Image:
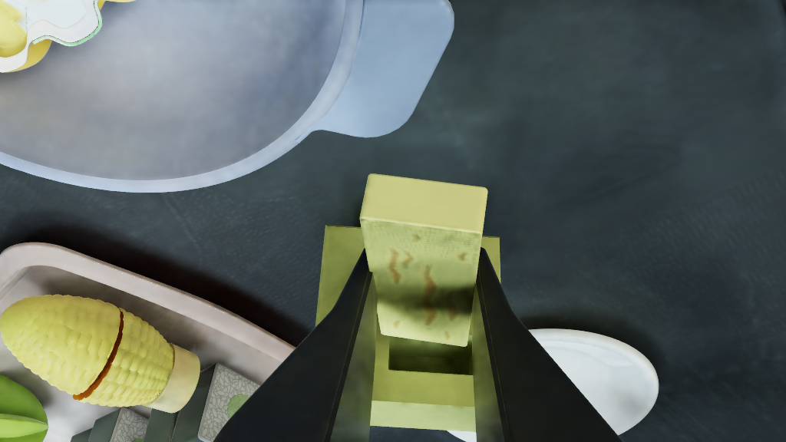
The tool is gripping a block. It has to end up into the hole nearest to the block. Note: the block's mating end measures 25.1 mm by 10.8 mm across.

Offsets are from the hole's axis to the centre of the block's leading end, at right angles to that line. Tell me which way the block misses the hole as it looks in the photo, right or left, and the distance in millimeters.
Left, 4.6 millimeters
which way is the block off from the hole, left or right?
left
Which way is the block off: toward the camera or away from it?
Away from the camera, 4.2 mm.
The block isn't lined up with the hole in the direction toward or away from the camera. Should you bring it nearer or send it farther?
Nearer
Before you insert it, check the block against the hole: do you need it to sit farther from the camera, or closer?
Closer
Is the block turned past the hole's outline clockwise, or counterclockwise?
clockwise
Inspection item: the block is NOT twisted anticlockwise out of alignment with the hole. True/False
True
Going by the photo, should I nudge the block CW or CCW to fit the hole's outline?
Nudge it 7° CCW.
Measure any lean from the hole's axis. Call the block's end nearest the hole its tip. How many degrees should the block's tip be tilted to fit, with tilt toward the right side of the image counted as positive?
-5°
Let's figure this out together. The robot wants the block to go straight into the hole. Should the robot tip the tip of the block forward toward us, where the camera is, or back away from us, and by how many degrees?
Forward toward us, 6 degrees.
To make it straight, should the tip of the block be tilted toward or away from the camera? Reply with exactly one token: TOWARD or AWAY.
TOWARD
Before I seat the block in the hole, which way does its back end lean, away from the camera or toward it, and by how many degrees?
Toward the camera, by 6 degrees.
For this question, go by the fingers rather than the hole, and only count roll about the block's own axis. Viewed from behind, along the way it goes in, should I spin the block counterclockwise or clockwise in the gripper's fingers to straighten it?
counterclockwise
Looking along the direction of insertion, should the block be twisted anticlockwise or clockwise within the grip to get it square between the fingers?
anticlockwise
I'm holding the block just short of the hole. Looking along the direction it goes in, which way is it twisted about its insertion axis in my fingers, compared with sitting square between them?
Clockwise
